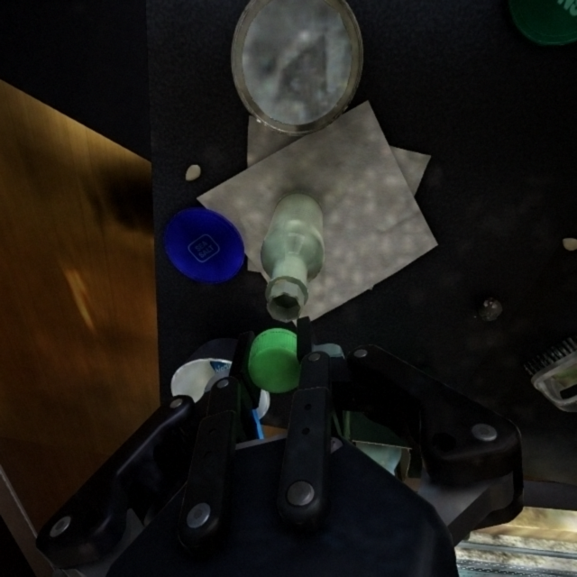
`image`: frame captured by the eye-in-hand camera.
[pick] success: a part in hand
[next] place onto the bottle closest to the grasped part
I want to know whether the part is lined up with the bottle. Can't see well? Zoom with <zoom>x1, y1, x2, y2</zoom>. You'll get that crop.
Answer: <zoom>230, 280, 360, 410</zoom>
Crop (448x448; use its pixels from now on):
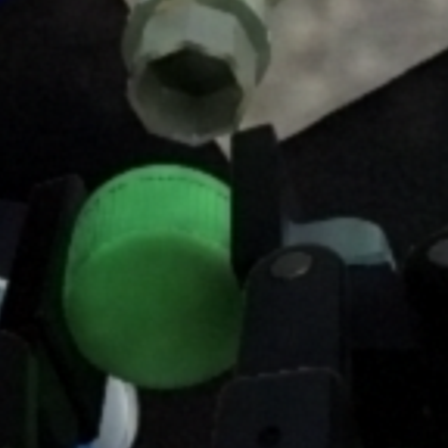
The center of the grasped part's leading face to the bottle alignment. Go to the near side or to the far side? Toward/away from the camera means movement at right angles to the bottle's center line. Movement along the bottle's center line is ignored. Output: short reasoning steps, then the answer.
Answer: Leading end at (164, 246), bottle at (189, 94)
Gap along the axis ≈ 33.8 mm
Pushed straight on, it lands at (188, 107)
Its miss has a component of 13.2 px to the far side
Scale that way ≈ 4.92 px/mm
Offset = 13.2 / 4.92 = 2.7 mm
So: near side
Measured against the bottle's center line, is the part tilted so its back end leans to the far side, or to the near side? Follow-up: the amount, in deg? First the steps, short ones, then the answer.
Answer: Leading end at (164, 246)
10 mm back along its center line: (163, 287)
If it were straight, that would be at (156, 297)
The difference has a component of 10.2 px to the near side
At about 5.43 px/mm, that's 10.2 / 5.43 = 1.9 mm
Its back end leans asin(1.9 / 10) = 11° that way, so its leading end points to the far side
So: near side, 11°
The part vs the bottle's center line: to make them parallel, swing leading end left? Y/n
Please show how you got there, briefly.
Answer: Leading end at (164, 246)
10 mm back along its center line: (163, 287)
If it were straight, that would be at (156, 297)
The difference has a component of 5.1 px right
At about 7.49 px/mm, that's 5.1 / 7.49 = 0.7 mm
Its back end leans asin(0.7 / 10) = 4° that way, so its leading end points left
So: no
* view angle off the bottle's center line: 35°
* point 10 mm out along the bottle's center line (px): (183, 130)
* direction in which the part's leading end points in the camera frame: [-0.01, -0.37, 0.93]
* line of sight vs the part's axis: 32°
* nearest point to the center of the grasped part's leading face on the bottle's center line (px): (165, 232)
